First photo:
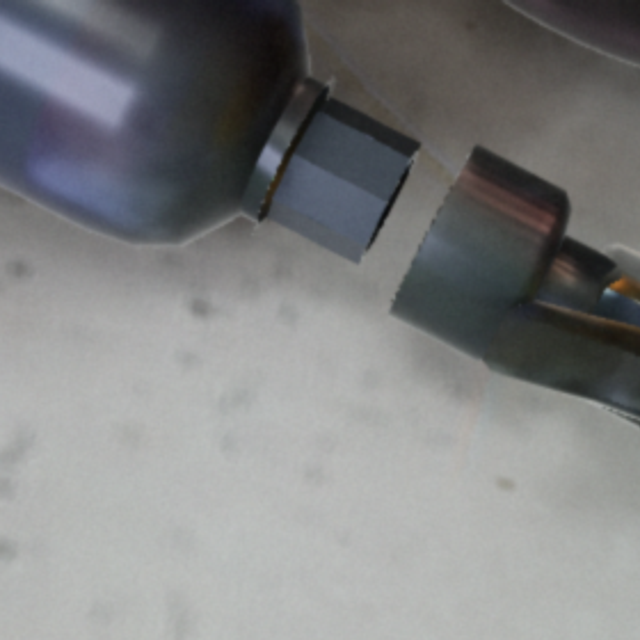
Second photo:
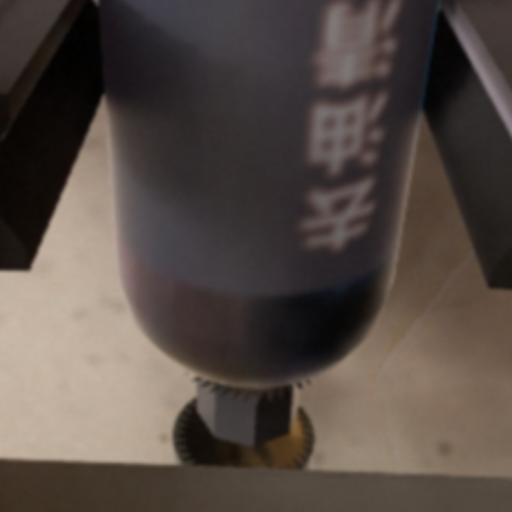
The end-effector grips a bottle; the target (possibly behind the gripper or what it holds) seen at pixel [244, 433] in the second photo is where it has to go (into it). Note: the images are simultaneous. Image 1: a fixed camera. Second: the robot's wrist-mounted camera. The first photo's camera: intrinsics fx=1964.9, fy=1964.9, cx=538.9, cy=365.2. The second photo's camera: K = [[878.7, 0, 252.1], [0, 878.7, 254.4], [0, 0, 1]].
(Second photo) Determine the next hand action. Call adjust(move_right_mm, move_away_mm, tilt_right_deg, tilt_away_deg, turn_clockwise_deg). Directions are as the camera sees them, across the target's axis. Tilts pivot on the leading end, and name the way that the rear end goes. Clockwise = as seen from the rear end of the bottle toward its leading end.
adjust(-0.7, -0.2, 0, -1, 0)

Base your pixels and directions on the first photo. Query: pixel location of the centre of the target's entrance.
(431, 229)

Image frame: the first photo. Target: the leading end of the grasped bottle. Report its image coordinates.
(390, 204)

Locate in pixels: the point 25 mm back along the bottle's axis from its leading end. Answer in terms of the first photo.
(244, 129)

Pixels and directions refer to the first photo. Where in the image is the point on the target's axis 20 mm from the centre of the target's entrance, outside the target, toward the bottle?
(314, 167)

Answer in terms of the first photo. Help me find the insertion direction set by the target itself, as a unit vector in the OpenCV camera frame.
[0.88, 0.46, 0.07]

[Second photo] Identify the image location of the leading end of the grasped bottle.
(248, 408)

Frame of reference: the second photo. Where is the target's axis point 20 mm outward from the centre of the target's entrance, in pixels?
(247, 362)

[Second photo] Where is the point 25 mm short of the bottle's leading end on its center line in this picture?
(252, 313)

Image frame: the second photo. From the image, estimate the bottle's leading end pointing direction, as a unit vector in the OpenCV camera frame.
[-0.04, 0.82, 0.58]

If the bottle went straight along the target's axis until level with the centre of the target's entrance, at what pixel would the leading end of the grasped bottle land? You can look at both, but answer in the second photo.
(247, 432)

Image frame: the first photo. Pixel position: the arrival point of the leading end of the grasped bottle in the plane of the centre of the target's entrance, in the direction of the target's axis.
(432, 226)
